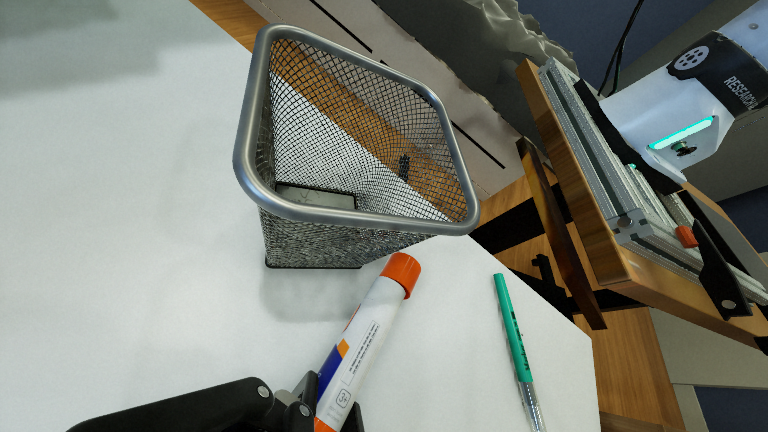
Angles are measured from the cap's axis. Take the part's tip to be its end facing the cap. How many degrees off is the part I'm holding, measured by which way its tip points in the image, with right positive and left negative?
1.7°
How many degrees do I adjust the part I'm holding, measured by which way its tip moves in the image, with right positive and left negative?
-1.7°
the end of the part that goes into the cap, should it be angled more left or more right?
left
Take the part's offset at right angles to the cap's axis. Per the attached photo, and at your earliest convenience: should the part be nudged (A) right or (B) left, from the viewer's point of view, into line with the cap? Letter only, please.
A
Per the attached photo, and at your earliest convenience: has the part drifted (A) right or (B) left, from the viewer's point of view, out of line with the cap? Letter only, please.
B
